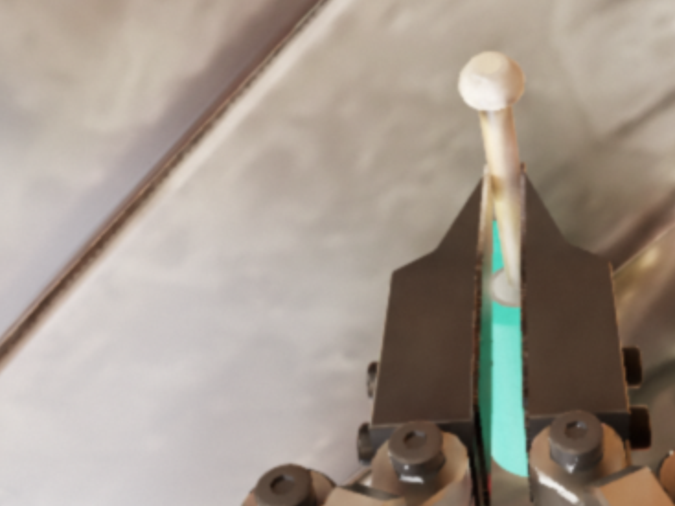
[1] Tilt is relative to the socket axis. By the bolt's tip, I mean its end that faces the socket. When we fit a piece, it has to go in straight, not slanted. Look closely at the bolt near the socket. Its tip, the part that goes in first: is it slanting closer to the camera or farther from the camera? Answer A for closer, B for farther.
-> B
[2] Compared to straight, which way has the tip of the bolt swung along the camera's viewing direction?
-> Away from the camera
